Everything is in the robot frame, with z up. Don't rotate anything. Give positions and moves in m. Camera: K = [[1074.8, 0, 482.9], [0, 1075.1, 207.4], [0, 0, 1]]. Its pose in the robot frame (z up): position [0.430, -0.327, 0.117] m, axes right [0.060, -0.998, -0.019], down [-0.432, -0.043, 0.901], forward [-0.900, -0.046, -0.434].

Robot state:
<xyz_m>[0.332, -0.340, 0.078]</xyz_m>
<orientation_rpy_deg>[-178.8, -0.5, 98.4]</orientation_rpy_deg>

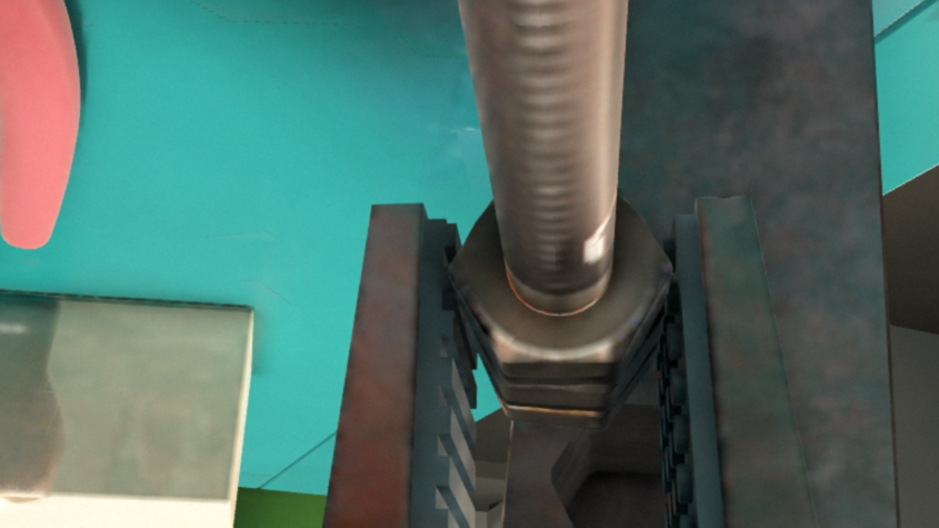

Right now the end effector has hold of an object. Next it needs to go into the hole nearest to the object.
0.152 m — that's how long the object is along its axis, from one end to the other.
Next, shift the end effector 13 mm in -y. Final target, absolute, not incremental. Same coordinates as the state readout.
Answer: [0.332, -0.353, 0.078]
